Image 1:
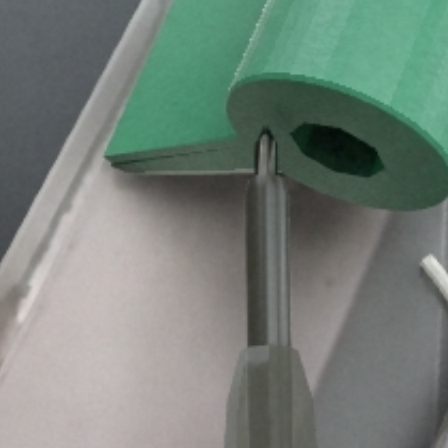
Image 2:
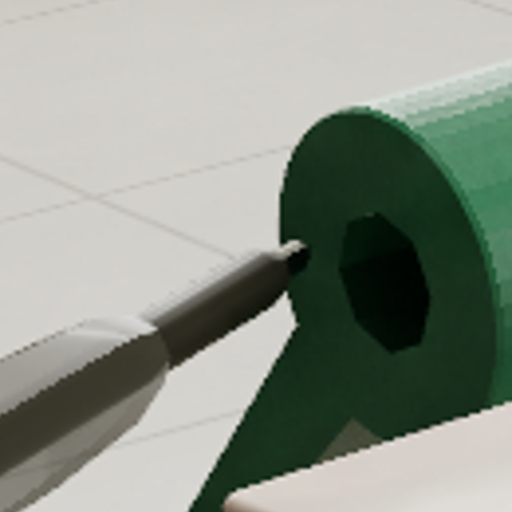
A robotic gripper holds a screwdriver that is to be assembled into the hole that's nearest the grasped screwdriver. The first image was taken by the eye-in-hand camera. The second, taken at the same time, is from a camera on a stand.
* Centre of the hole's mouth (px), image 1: (337, 151)
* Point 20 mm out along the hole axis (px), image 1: (280, 290)
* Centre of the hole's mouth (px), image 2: (384, 282)
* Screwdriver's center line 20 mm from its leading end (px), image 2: (196, 316)
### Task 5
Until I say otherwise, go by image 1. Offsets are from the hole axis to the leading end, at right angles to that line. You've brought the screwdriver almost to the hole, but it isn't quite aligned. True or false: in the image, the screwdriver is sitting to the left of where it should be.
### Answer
True
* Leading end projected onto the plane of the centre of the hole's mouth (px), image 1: (266, 119)
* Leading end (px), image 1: (265, 122)
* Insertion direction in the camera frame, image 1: [0.37, -0.92, 0.17]
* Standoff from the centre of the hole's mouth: 0 mm
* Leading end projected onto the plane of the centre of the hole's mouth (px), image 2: (315, 244)
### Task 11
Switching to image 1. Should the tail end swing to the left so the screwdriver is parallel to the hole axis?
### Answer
Yes
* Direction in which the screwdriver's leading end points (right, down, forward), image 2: [0.55, -0.29, 0.78]
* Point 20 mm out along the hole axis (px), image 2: (202, 340)
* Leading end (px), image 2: (312, 245)
